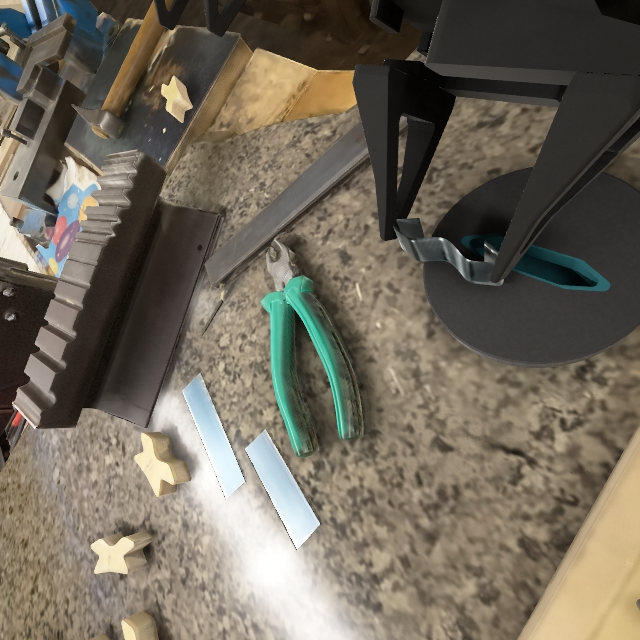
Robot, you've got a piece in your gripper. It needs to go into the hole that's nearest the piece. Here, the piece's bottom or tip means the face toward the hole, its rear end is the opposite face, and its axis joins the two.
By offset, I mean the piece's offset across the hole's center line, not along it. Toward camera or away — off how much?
9.8 mm away from the camera.
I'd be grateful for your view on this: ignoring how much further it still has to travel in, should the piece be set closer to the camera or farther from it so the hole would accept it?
closer
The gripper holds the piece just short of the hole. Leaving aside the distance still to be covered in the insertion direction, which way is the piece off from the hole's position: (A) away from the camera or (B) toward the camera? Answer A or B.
A
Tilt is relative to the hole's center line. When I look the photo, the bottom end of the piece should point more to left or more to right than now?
right
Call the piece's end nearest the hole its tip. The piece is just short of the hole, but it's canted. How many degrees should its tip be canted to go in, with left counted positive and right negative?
-7°
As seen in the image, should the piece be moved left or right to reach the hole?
Right
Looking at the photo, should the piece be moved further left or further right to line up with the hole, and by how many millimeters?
Further right, 36.9 mm
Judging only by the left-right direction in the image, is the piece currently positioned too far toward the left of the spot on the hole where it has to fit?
Yes
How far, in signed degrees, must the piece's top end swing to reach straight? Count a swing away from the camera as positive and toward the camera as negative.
-5°
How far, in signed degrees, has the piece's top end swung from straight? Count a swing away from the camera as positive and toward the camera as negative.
+5°
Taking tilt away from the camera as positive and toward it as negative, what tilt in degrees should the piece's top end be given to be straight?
-5°
